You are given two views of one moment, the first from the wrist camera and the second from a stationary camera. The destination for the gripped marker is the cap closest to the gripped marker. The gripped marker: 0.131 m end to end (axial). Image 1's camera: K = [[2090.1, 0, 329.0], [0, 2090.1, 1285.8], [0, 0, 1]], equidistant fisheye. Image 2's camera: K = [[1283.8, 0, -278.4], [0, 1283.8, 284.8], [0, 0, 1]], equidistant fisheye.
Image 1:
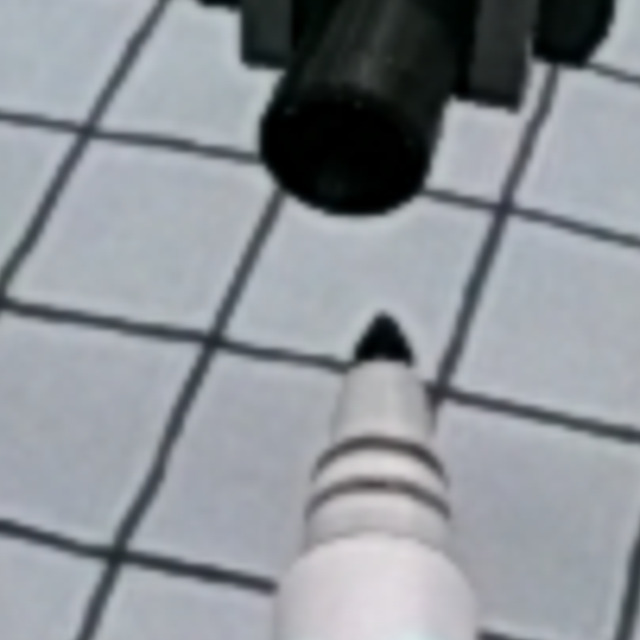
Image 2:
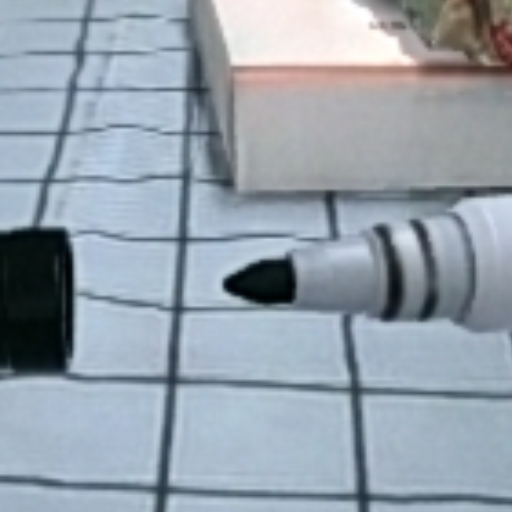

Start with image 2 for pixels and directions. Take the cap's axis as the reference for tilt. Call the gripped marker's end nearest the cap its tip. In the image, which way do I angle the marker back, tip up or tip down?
Tip up
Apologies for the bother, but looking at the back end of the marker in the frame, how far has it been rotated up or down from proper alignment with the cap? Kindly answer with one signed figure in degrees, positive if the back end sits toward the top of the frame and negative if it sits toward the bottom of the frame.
+3°
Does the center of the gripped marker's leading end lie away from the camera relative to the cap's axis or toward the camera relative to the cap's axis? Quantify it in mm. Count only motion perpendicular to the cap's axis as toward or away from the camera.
away, 8 mm
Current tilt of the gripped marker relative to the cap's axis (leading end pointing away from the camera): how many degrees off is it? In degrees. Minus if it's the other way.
-11
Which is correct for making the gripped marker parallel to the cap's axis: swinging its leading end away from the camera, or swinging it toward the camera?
away
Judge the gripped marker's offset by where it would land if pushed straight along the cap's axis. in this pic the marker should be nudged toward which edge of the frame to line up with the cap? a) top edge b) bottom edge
b
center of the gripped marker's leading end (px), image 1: x=384, y=318
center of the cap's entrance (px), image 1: x=341, y=155
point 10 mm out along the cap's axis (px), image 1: x=316, y=222
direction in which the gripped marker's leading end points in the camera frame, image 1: [0.04, -0.96, 0.29]
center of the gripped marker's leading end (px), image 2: x=223, y=285
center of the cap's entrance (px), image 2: x=69, y=300
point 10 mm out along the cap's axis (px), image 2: x=160, y=299
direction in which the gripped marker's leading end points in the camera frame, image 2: [-0.98, 0.07, 0.16]
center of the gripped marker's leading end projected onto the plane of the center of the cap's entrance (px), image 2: x=75, y=287
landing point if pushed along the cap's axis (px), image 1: x=424, y=196
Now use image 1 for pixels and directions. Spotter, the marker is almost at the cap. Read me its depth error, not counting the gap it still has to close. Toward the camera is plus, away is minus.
-2 mm
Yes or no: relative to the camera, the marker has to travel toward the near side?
Yes
